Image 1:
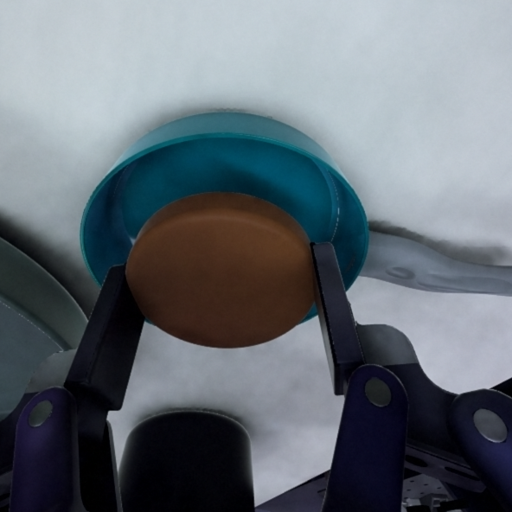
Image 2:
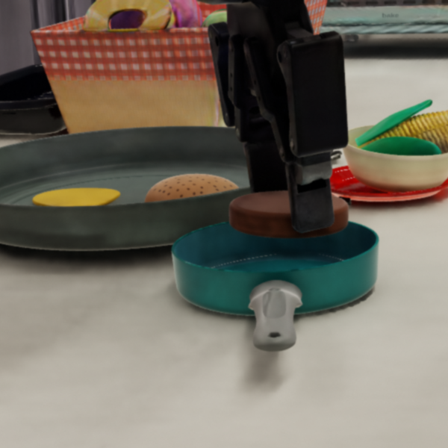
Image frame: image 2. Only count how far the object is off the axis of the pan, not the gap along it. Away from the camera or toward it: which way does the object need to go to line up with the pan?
toward

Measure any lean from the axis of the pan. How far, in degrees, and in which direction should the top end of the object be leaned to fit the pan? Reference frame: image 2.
3.3° to the left

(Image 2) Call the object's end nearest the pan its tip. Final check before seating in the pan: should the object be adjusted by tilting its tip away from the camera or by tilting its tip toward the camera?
It should be adjusted by tilting its tip 1.9° away from the camera.

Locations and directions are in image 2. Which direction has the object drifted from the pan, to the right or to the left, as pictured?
It has drifted to the right.
